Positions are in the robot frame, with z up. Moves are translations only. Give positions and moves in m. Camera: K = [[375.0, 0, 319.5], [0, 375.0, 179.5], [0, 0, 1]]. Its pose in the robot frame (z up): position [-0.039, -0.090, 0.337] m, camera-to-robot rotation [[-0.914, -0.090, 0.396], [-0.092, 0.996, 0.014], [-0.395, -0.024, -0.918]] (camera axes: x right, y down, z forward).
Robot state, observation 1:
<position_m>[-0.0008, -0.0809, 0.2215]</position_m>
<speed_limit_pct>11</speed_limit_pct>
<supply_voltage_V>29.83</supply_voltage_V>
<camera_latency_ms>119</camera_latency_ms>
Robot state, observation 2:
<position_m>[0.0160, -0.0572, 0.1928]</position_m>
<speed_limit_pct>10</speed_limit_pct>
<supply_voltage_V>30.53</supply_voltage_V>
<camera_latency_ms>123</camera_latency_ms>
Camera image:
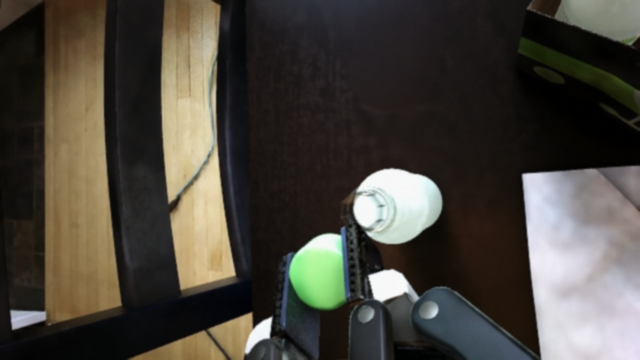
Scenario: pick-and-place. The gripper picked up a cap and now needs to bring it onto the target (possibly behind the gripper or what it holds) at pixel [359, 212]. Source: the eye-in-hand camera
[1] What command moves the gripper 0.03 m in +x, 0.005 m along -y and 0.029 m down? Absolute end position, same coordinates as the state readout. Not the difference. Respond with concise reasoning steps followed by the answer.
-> Now at [0.0160, -0.0572, 0.1928]
Move by [0.0300, -0.0050, -0.0290]
x: 0.0160 + 0.0300 = 0.0460
y: -0.0572 - 0.0050 = -0.0622
z: 0.1928 - 0.0290 = 0.1638
=> [0.0460, -0.0622, 0.1638]

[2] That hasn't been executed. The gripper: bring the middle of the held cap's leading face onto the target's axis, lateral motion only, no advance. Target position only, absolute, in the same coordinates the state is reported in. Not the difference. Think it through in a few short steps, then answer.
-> Now at [0.0160, -0.0572, 0.1928]
Move by [0.0000, -0.0194, 0.0000]
x: 0.0160 + 0.0000 = 0.0160
y: -0.0572 - 0.0194 = -0.0766
z: 0.1928 + 0.0000 = 0.1928
=> [0.0160, -0.0766, 0.1928]

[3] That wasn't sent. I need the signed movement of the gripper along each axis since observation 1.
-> [0.0168, 0.0237, -0.0287]
